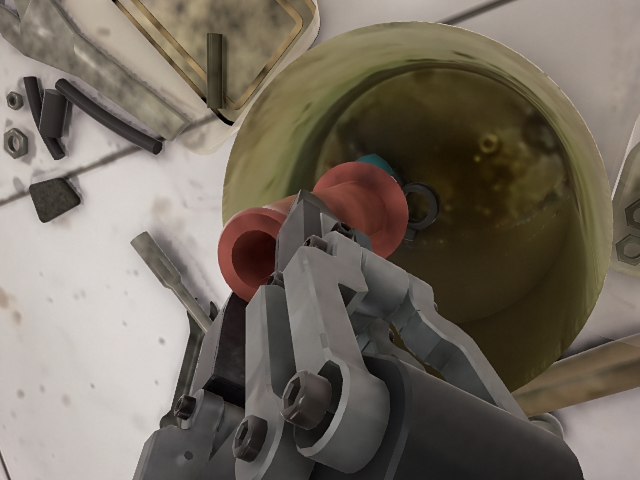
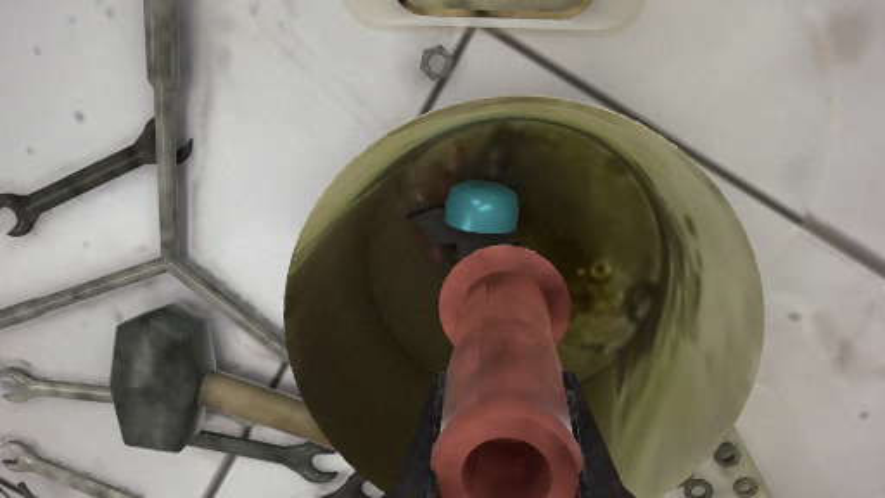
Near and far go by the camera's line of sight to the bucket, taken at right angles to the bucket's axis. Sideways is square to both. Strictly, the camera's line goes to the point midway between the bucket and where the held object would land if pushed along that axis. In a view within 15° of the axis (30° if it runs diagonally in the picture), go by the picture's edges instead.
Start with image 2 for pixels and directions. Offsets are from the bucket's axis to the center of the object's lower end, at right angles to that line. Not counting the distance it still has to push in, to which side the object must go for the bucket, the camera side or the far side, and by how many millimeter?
To the far side, 14 mm.
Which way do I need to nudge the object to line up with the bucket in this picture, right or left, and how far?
Right, 3 mm
